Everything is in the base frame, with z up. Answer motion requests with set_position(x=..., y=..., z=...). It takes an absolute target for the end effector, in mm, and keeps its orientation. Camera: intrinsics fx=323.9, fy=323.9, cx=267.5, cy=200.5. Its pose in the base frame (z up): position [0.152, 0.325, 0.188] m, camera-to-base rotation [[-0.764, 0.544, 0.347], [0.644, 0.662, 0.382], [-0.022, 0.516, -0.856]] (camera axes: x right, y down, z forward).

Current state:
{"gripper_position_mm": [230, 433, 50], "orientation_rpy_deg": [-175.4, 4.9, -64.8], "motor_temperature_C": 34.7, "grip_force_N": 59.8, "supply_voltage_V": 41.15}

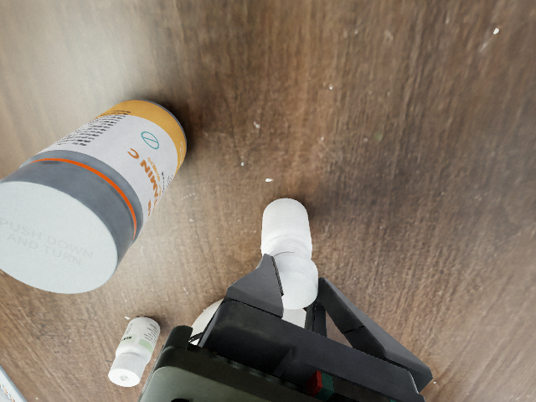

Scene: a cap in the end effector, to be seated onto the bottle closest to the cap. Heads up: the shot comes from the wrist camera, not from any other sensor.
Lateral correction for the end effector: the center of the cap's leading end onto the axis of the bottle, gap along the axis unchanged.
set_position(x=232, y=431, z=50)
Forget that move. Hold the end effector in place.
set_position(x=230, y=433, z=50)
